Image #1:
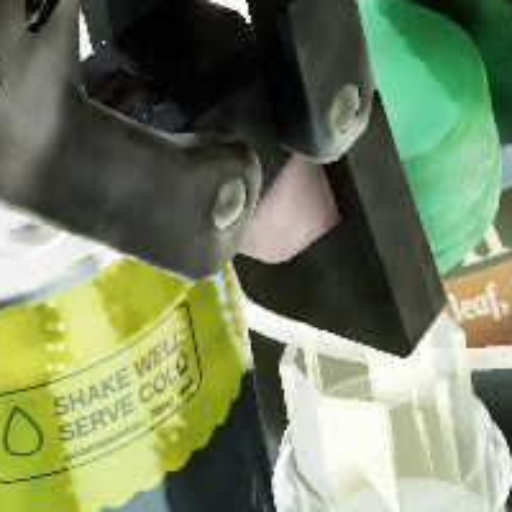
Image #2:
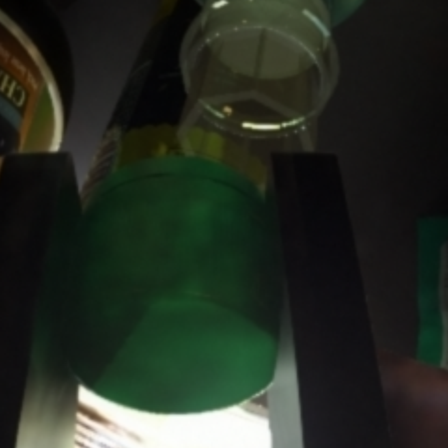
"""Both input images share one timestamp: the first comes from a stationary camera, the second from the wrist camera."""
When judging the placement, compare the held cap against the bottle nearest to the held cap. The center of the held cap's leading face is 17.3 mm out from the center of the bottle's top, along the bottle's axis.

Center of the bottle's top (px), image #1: [371, 348]
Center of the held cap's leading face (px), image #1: [387, 194]
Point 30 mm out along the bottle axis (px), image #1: [338, 142]
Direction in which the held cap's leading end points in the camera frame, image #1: [0.07, 0.58, 0.81]
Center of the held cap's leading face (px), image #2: [177, 232]
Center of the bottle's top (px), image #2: [245, 145]
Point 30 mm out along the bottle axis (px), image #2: [212, 327]
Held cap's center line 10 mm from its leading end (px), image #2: [175, 293]
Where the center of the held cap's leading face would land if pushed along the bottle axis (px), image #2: [200, 139]
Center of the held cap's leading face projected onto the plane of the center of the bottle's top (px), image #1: [405, 311]

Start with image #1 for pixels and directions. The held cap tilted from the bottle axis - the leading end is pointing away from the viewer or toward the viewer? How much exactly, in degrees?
12° away

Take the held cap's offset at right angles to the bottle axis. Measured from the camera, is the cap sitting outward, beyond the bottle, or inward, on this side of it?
Outward

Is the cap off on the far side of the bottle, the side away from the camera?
Yes

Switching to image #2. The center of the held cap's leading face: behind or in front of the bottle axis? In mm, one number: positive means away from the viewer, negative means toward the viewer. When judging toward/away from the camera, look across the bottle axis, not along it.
+0.8

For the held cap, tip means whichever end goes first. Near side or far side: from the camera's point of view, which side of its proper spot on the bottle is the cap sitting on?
Far side

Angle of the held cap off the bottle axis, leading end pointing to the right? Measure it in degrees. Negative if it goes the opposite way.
-9

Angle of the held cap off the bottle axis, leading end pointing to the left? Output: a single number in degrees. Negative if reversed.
+9
